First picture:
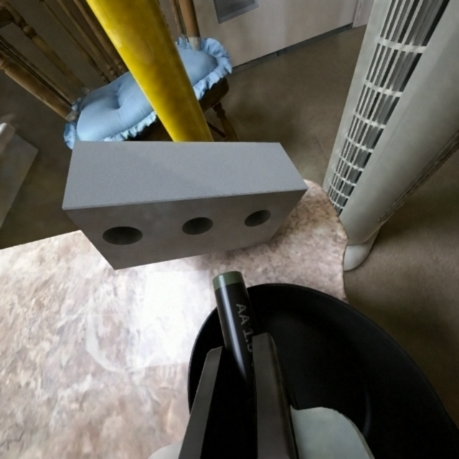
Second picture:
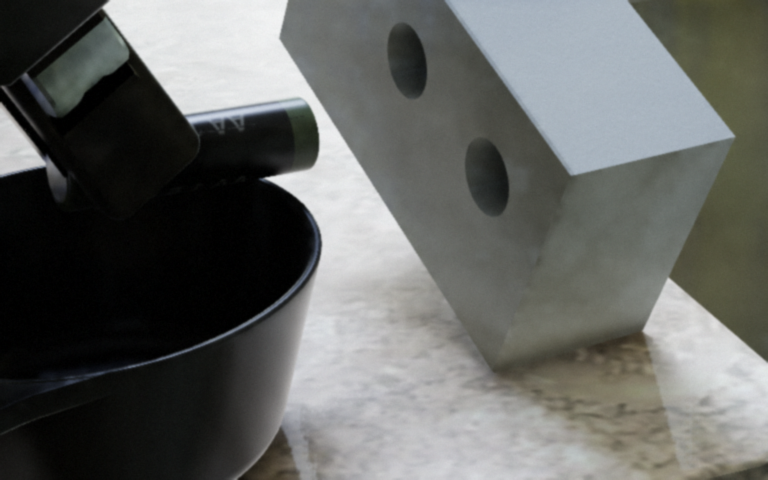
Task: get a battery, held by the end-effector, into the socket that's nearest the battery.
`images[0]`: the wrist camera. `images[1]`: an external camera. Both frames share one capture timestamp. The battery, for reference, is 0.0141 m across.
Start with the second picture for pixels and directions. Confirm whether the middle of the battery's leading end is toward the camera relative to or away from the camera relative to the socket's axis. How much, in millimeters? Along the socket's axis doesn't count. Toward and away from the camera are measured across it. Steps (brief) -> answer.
The second picture: leading end at [309, 131], socket at [406, 61]
The first picture: leading end at [226, 274], socket at [197, 226]
Let g be the gap along the axis, d the offset away from the second picture's camera, and s the offset downward in the second picture
s ≈ 9.6 mm
In the second picture it looks 20.7 mm out along the axis: 0.88 g + 0.48 d - 0.01 s = 20.7
In the first picture it looks 7.5 mm across the axis (right is positive): -0.79 d + 0.62 s = 7.5
Solving: g = 24.7 mm, d = -2.0 mm
Answer: toward, 2.0 mm
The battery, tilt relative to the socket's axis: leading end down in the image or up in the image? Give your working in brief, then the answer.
Leading end at [309, 131]
50 mm back along its center line: [58, 173]
If it were straight, that would be at [61, 184]
The difference has a component of 11.2 px up in the image
At about 5.62 px/mm, that's 11.2 / 5.62 = 2.0 mm
Its rear end leans asin(2.0 / 50) = 2° that way, so its leading end points down in the image
Answer: down
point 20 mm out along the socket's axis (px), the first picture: [206, 264]
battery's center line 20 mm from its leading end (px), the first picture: [238, 320]
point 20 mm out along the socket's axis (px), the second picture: [316, 78]
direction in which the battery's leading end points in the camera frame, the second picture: [0.88, -0.17, 0.45]
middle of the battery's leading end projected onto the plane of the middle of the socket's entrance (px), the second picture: [421, 108]
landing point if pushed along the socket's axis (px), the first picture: [213, 229]
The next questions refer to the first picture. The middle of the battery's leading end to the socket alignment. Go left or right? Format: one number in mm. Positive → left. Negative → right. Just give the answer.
7.2
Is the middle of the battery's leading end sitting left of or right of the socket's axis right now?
right
